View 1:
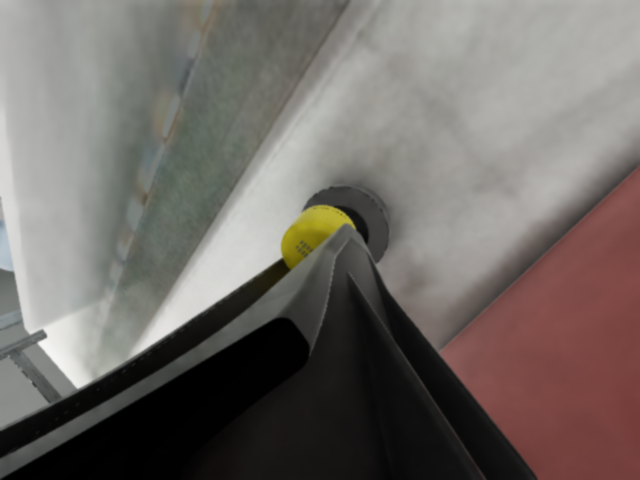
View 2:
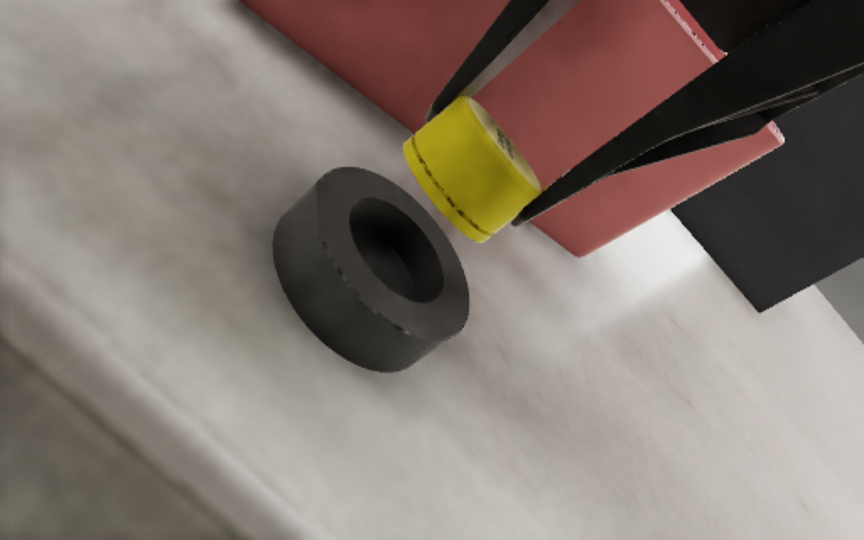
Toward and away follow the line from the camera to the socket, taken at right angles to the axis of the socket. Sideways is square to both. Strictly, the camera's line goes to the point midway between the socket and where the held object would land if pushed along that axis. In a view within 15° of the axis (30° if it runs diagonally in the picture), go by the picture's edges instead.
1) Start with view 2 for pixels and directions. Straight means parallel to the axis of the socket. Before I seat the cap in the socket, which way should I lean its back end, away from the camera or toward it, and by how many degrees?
Toward the camera, by 12 degrees.
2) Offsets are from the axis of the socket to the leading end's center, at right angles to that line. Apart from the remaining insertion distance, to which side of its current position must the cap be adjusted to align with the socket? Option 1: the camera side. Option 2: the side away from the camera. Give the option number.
2
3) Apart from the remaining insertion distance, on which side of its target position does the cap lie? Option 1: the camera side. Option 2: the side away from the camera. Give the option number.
1
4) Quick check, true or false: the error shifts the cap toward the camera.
True
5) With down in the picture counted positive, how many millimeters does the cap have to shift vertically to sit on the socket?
3.7 mm
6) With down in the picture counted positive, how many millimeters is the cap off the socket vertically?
-3.7 mm
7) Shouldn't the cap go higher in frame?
No
